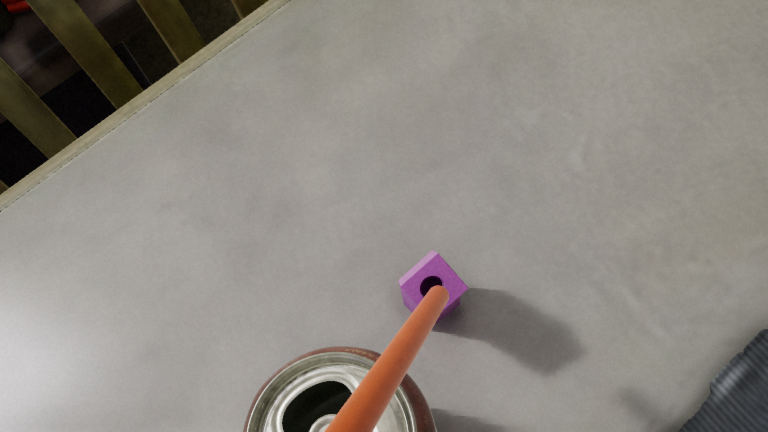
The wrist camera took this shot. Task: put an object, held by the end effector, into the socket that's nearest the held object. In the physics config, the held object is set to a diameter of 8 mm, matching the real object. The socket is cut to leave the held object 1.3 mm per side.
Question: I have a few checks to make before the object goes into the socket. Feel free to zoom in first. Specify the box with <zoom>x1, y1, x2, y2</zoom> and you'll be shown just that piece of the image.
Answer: <zoom>400, 240, 500, 340</zoom>
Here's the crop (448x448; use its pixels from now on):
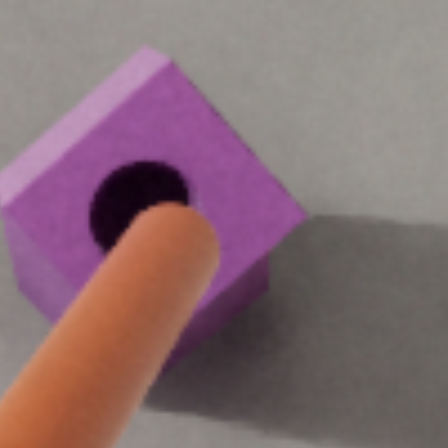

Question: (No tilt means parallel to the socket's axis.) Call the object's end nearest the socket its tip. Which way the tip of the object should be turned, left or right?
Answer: It should be turned to the left.

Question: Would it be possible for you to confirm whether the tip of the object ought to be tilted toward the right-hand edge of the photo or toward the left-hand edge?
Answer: It ought to be tilted toward the left-hand edge.

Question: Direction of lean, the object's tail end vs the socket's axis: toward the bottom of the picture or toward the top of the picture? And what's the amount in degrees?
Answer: down, 7 degrees

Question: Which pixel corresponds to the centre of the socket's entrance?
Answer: [146, 218]

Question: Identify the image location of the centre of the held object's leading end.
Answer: [172, 249]

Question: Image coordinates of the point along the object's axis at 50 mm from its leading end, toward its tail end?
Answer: [68, 409]

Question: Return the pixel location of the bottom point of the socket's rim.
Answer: [146, 275]

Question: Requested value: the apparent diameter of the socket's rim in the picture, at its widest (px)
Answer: 115 px

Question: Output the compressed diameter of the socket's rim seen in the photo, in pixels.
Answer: 114 px

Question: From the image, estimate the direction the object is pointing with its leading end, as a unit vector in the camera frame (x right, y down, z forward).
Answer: [0.22, -0.11, 0.97]

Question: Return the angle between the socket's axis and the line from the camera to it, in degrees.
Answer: 7 degrees

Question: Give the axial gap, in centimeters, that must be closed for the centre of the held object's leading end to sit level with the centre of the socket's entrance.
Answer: Unclear when looking along the axis: probably 0.90 to 4.00 cm. A side view would settle it.

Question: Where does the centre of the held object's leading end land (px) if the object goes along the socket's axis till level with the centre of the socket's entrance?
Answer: [145, 215]

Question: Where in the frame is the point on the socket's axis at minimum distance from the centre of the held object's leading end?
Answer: [174, 252]
